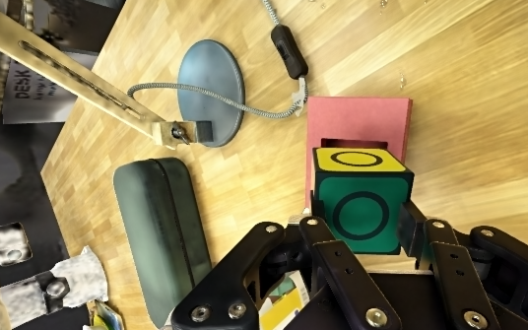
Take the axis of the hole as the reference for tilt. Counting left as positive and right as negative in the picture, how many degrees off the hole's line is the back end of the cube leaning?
-17°

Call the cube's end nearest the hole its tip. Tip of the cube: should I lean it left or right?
Right.

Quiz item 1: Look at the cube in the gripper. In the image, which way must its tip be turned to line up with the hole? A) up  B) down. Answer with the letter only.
B

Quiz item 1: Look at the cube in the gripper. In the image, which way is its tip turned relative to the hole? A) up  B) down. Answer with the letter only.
A

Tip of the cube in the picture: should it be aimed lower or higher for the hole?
lower
